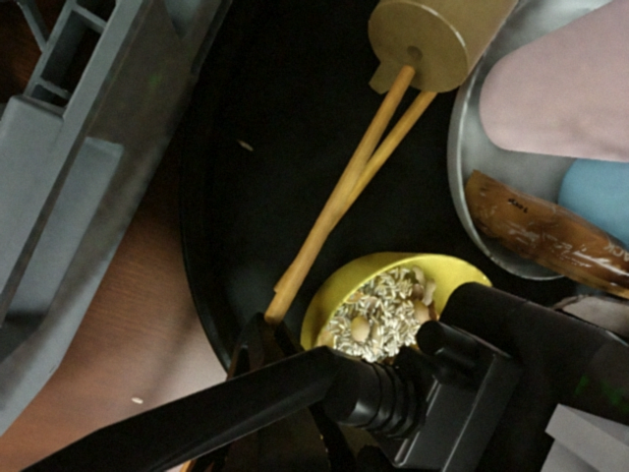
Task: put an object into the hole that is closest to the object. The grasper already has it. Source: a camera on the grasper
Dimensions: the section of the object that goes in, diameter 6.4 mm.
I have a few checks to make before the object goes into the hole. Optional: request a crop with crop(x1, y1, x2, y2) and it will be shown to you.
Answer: crop(350, 10, 470, 130)
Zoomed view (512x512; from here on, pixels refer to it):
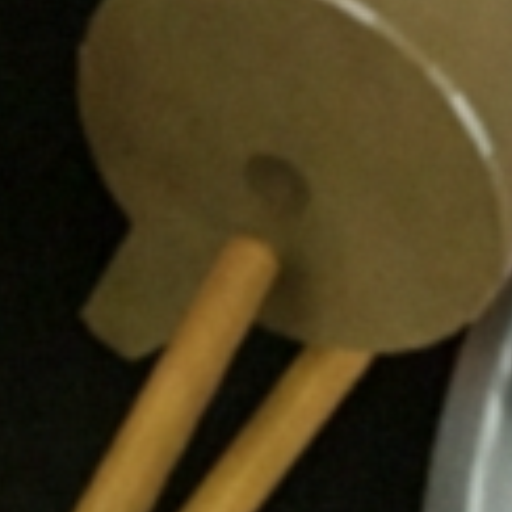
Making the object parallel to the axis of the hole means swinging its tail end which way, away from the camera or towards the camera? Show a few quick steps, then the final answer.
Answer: If it were straight, the object would be seen about 59° from end-on
It's seen about 65° from end-on
Its tail end leans 65 - 59 = 6° away from the camera, so its leading end points towards the camera
=> Towards
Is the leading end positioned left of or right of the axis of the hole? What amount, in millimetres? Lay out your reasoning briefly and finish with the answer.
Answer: Leading end at [256, 248], hole at [277, 184]
Gap along the axis ≈ 6.7 mm
Pushed straight in, it lands at [295, 190]
Its miss has a component of 18.8 px right
Scale that way ≈ 10.47 px/mm
Offset = 18.8 / 10.47 = 1.8 mm
=> 1.8 mm right
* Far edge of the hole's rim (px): [263, 204]
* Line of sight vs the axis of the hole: 57°
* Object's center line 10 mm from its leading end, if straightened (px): [197, 335]
